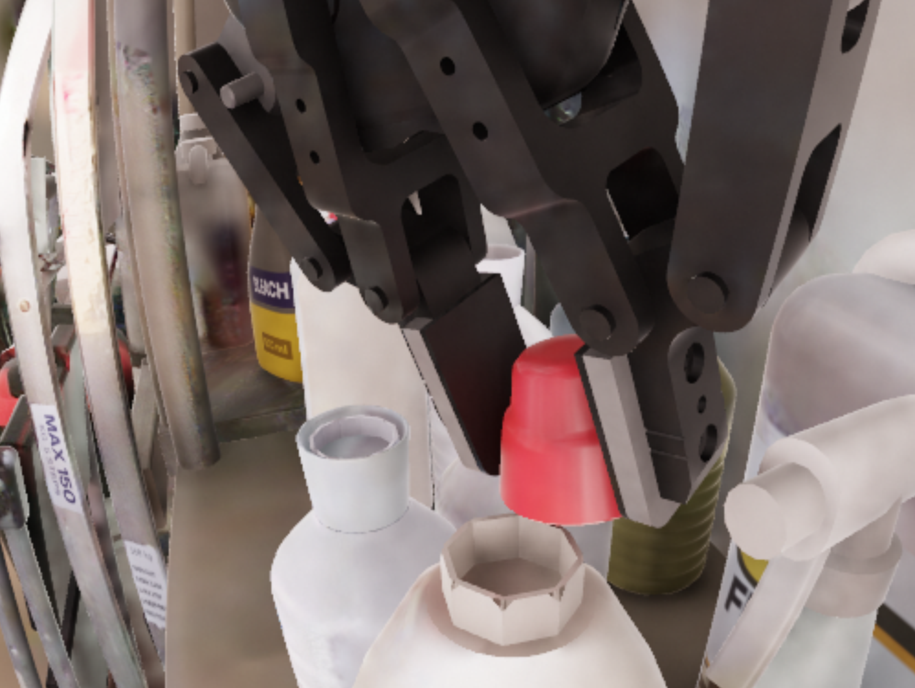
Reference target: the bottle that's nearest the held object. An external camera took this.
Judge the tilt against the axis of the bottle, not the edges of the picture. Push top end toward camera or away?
toward
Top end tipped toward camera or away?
away
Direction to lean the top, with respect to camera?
Toward the camera.
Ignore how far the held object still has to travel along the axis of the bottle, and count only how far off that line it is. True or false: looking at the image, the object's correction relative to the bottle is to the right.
False
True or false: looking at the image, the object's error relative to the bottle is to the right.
True
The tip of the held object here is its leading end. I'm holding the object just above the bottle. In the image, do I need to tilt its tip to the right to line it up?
No
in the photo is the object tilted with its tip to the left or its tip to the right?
right
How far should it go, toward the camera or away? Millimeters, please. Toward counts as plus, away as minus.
+12 mm
